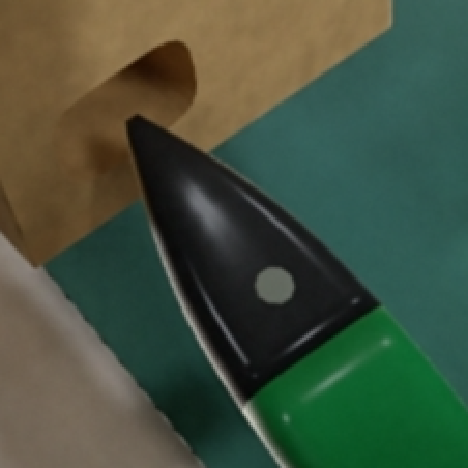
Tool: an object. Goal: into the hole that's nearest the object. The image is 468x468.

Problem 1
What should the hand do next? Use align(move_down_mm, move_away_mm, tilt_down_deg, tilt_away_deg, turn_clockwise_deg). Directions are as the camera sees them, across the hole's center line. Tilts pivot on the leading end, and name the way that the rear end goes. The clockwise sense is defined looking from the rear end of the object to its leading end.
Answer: align(-0.5, -0.1, -10, -18, 0)
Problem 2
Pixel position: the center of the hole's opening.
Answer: (127, 113)
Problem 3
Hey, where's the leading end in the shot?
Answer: (131, 122)
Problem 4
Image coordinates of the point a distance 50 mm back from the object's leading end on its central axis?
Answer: (374, 438)
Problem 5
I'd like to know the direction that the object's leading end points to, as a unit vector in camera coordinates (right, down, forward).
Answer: [-0.59, -0.79, 0.17]
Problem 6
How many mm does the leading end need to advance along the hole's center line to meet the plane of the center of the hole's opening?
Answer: 1 mm
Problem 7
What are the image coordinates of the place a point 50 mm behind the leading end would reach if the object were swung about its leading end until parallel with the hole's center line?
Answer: (408, 369)
